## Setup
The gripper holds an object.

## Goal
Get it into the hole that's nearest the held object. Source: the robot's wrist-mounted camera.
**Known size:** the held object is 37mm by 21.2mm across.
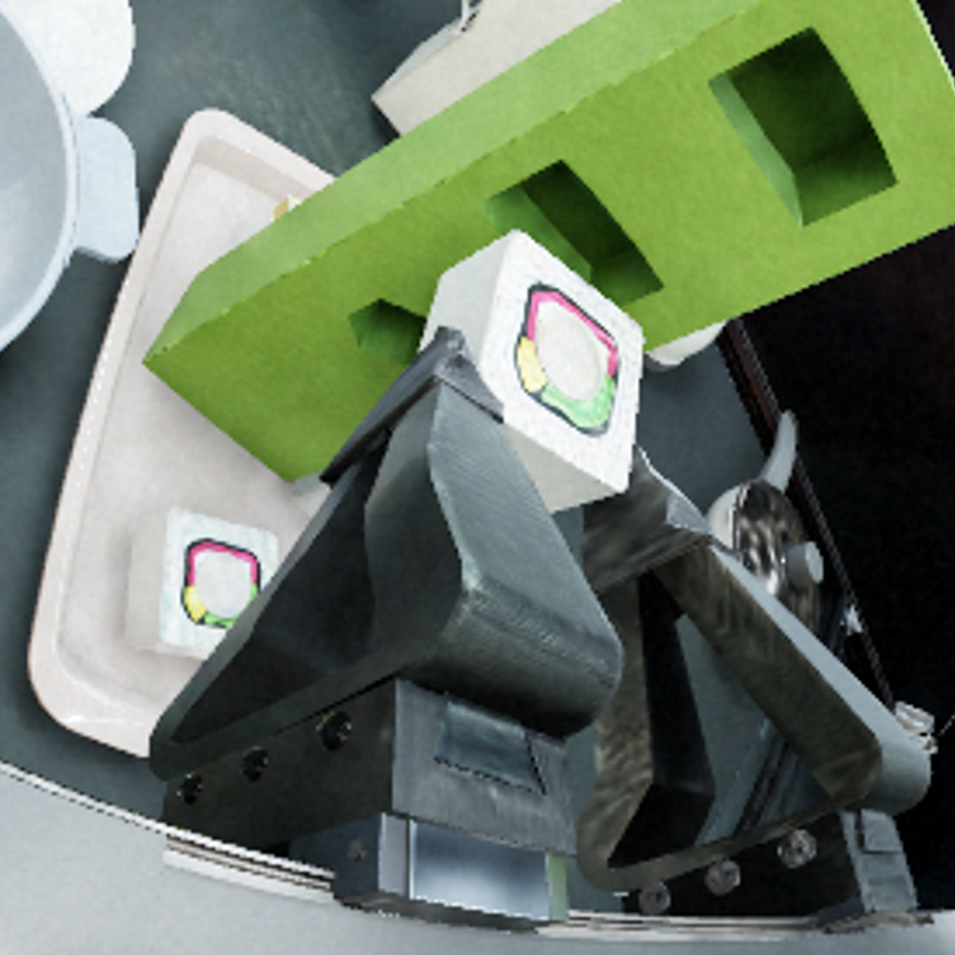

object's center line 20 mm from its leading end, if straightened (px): (530, 373)
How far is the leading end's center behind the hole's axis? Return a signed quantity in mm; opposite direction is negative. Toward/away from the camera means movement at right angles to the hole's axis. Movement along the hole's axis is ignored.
-3.1
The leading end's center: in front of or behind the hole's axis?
in front
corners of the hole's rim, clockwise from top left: (474, 206), (564, 156), (668, 286), (580, 324)
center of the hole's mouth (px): (573, 247)
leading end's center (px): (546, 298)
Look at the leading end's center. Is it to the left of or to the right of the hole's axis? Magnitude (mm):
3.5 mm left
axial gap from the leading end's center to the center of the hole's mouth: 20.7 mm
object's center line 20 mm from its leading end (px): (529, 382)
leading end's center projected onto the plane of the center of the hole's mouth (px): (559, 233)
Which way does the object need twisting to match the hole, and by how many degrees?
Clockwise, 7°
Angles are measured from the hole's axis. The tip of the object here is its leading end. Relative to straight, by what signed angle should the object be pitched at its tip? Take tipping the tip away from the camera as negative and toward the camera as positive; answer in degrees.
-8°
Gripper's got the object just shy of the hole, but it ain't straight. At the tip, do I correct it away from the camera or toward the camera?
Away
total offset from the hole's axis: 4.7 mm
